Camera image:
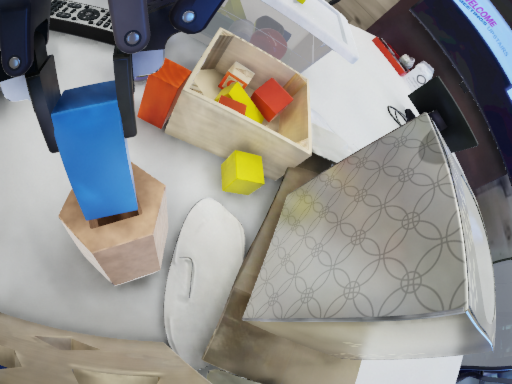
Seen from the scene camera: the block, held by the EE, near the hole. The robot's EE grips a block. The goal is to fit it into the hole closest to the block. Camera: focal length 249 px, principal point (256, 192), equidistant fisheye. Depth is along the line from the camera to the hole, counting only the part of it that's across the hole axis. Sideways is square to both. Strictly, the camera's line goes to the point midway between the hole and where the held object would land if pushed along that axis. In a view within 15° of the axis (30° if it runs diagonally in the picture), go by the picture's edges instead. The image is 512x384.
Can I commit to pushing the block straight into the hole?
No. Swing the block's rear end 9° towards the camera, pivoting on its leading end. Roll it 7° counterclockwise, as seen from its rear end. Then guide it straight in.
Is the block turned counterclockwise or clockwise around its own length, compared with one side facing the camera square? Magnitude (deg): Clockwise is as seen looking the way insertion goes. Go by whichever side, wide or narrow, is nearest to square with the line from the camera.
Clockwise, 11°
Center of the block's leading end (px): (111, 197)
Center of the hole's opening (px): (111, 199)
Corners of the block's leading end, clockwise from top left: (88, 185), (133, 175), (138, 210), (85, 221)
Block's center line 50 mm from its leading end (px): (90, 114)
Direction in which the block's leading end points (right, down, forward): [-0.15, 0.74, 0.66]
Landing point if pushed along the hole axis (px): (111, 200)
